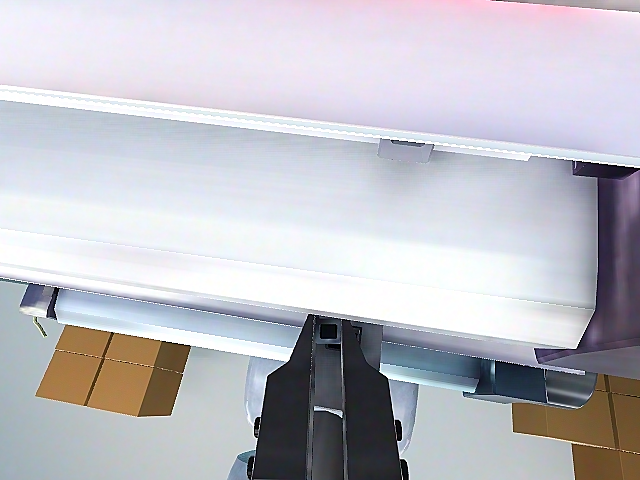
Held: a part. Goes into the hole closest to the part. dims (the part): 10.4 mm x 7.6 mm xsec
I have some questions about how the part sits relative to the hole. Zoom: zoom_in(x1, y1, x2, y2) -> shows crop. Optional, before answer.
zoom_in(280, 280, 390, 390)
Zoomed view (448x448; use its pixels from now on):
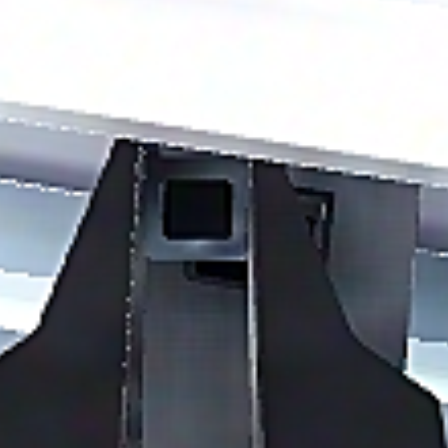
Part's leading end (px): (197, 225)
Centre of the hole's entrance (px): (259, 235)
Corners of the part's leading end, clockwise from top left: (144, 189), (251, 189), (254, 262), (142, 262)
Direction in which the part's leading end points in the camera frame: [0.03, 0.68, 0.74]
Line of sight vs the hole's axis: 10°
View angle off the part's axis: 28°
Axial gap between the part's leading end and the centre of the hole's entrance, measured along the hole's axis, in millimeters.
Can't tell exactly when looking along the axis: about 3 to 19 mm. A side view would help.
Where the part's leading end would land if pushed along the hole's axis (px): (197, 243)
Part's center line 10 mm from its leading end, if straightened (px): (198, 205)
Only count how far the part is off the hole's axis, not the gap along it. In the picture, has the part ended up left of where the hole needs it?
Yes
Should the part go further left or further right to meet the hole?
right
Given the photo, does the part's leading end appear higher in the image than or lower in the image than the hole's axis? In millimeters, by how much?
0.8 mm lower
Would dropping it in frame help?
No
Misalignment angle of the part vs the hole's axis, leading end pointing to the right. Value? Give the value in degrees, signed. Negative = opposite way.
1
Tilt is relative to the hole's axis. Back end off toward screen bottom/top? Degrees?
Toward screen top, 18°
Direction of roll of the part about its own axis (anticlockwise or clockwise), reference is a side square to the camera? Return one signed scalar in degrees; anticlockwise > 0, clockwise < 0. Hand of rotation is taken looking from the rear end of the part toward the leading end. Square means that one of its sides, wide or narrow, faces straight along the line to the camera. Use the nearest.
-1
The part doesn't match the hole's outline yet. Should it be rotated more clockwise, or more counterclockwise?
It should be rotated more clockwise.
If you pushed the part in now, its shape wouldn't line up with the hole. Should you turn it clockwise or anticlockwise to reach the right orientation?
Turn it clockwise.
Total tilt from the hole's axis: 18°
